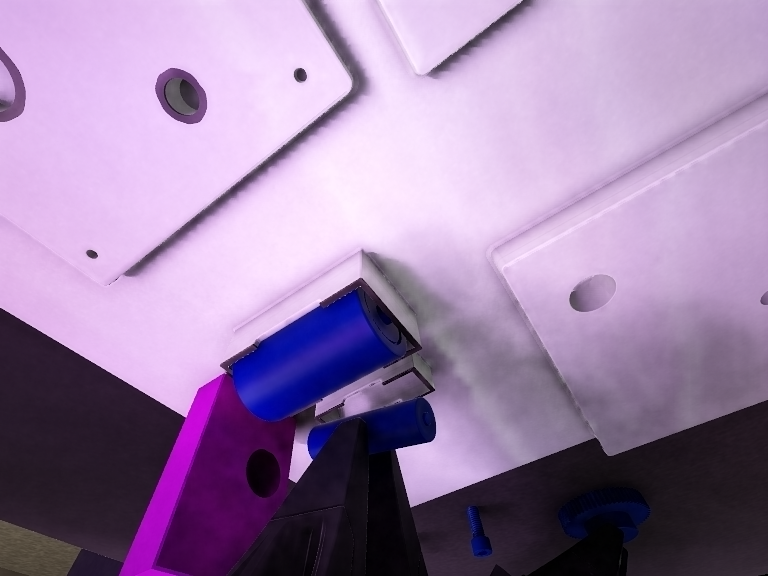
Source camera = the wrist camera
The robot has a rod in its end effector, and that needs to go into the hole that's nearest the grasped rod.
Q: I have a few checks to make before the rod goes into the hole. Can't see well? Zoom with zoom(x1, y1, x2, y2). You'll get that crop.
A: zoom(230, 290, 460, 520)
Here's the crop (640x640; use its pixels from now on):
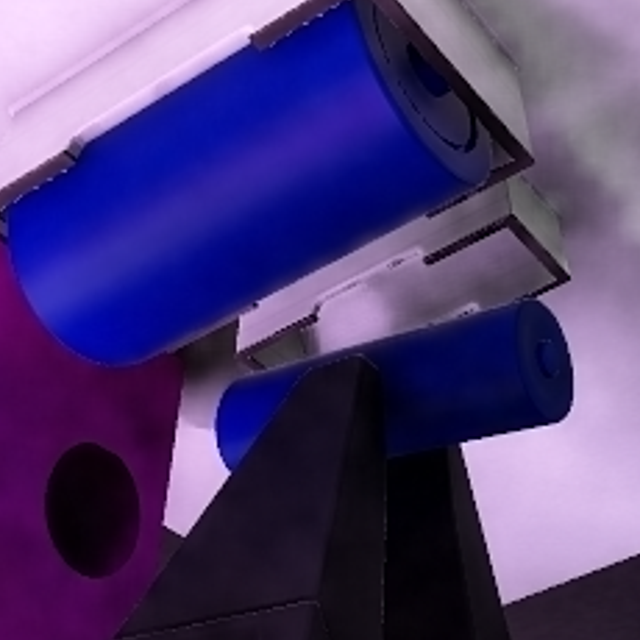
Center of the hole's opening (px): [95, 507]
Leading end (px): [248, 429]
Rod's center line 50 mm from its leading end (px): [549, 357]
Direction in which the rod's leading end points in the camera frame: [-0.81, 0.37, 0.44]
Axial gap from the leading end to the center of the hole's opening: 30.3 mm
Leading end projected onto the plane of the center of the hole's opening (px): [95, 503]
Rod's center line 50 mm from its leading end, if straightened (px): [544, 286]
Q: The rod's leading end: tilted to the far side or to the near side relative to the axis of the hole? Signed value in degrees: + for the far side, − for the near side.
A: 8
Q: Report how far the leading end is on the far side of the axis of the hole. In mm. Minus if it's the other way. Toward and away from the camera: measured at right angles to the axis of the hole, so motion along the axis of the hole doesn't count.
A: 0.3
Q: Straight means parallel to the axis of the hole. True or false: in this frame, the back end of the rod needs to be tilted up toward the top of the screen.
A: True
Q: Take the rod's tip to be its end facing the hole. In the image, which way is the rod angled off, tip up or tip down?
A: Tip up
